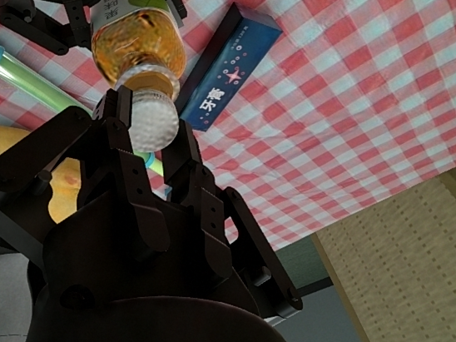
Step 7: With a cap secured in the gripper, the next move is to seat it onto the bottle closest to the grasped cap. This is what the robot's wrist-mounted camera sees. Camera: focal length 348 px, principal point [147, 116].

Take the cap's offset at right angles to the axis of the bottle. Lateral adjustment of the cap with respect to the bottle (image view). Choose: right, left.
Right

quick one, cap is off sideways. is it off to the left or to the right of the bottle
to the left

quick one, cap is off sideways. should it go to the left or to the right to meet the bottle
to the right

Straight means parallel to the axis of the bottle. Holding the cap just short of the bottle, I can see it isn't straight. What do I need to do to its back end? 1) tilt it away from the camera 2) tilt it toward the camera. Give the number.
1

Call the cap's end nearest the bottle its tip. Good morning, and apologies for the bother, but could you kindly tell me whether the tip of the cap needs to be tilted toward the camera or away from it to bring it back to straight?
Toward
